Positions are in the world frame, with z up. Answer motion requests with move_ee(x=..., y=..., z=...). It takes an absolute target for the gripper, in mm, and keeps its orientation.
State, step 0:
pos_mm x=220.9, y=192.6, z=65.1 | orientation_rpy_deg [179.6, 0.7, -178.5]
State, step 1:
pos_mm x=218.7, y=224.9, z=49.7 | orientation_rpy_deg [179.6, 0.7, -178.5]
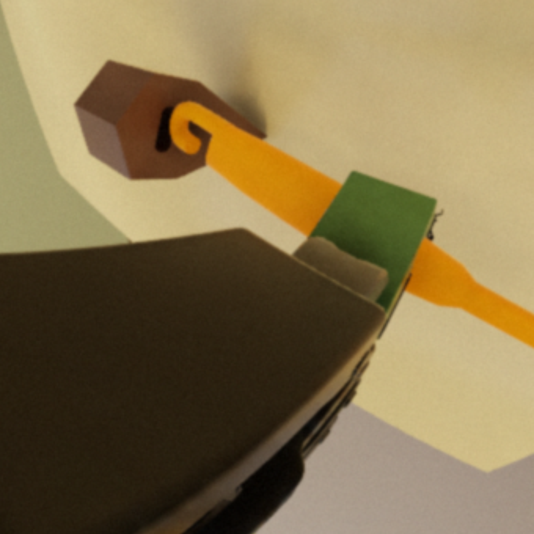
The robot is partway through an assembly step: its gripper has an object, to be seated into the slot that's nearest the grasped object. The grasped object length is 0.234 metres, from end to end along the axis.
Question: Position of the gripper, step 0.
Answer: x=220.9, y=192.6, z=65.1
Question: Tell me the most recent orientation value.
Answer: [179.6, 0.7, -178.5]
